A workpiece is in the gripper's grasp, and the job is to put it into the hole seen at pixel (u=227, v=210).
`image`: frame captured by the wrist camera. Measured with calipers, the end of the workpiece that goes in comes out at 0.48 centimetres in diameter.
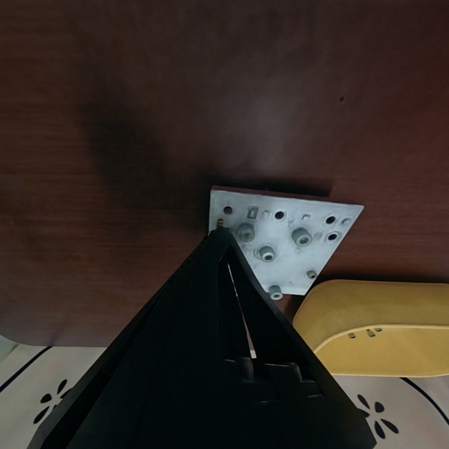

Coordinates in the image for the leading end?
(220, 220)
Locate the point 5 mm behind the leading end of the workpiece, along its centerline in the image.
(220, 223)
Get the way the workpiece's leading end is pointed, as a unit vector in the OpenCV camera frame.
[0.06, -0.59, 0.80]
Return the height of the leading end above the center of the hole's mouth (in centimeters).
0.1
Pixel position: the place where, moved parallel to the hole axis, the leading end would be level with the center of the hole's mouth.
(220, 219)
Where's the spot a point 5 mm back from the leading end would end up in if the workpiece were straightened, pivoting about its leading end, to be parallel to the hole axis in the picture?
(220, 223)
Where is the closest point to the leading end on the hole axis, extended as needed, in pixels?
(227, 210)
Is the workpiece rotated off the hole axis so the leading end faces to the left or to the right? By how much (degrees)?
Can't tell exactly from this view: probably between 14.0 degrees left and 14.0 degrees right. A closer look or another angle would help.
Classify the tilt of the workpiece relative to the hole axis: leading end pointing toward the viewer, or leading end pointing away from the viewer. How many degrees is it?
Hard to tell from this view: probably between 21.0 degrees toward and 11.0 degrees away. A closer look or another angle would help.
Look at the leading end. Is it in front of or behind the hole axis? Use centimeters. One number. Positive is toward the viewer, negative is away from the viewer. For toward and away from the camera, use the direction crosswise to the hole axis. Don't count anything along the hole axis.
-0.8
